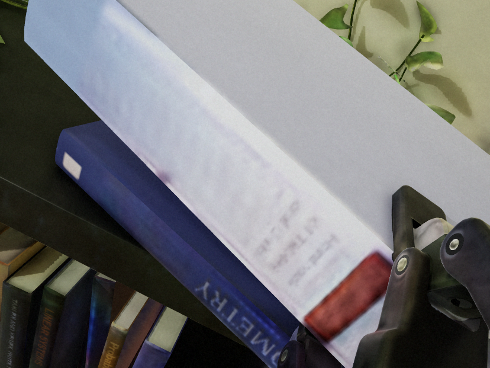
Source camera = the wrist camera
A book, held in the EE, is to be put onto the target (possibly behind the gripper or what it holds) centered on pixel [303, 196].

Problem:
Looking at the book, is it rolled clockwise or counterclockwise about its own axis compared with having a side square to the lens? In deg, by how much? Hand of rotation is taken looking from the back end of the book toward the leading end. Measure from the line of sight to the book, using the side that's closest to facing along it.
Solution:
12.8° clockwise
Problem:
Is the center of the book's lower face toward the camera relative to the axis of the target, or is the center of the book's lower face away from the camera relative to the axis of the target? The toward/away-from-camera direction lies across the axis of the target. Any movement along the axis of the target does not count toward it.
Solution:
toward
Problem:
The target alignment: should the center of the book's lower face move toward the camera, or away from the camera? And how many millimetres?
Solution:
25 mm away
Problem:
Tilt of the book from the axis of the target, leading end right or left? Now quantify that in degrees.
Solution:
4.8° left
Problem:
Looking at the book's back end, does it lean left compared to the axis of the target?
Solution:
no
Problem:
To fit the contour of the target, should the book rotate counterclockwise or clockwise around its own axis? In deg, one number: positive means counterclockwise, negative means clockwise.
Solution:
0.8
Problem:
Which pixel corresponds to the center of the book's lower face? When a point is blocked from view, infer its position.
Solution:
(298, 148)
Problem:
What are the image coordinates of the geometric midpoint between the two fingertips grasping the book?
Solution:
(372, 236)
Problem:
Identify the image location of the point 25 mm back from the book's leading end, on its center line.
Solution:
(319, 119)
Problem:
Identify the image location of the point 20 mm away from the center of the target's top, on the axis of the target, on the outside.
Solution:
(315, 177)
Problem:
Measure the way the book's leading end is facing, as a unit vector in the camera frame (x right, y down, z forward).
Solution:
[-0.52, 0.72, 0.46]
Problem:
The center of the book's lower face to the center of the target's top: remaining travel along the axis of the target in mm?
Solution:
47 mm
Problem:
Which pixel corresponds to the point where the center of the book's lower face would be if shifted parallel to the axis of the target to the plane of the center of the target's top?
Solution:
(269, 198)
